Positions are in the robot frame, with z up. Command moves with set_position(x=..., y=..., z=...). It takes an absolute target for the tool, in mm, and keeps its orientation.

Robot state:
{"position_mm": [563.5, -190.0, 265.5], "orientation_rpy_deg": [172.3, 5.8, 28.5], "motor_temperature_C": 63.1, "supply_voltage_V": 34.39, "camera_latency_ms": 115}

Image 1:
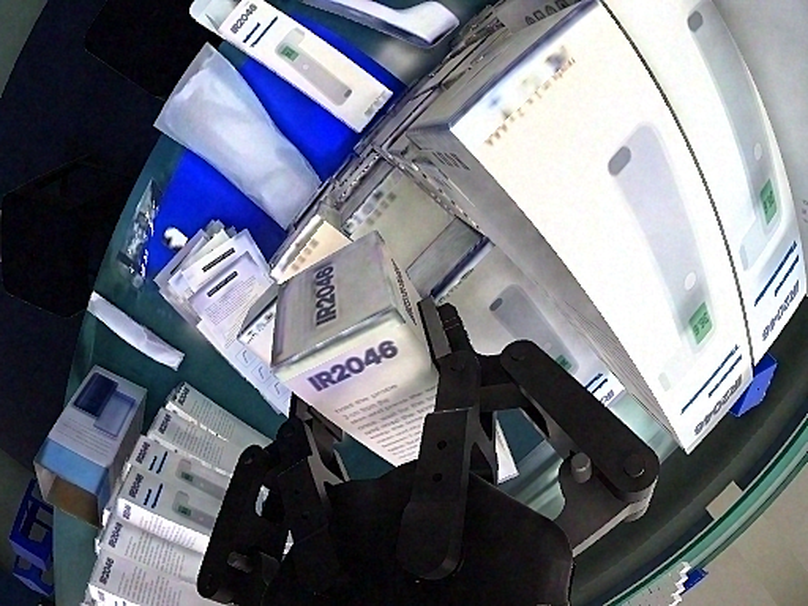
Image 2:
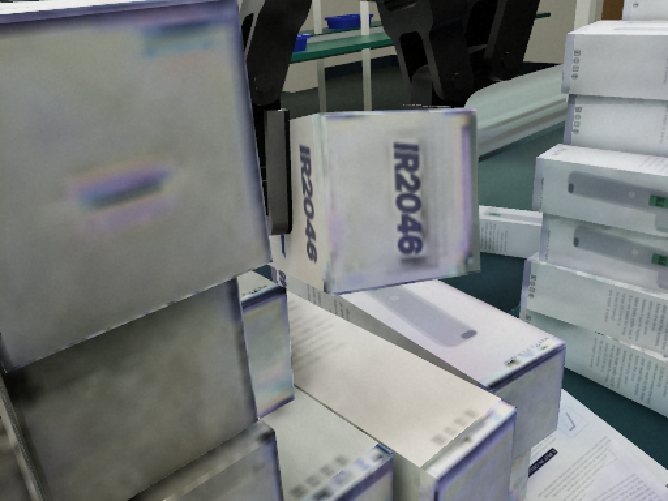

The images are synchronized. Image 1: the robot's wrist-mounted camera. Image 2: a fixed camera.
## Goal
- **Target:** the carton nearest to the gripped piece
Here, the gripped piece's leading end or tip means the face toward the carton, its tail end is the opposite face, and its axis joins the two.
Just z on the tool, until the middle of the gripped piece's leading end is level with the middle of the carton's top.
set_position(x=563.5, y=-190.0, z=220.3)
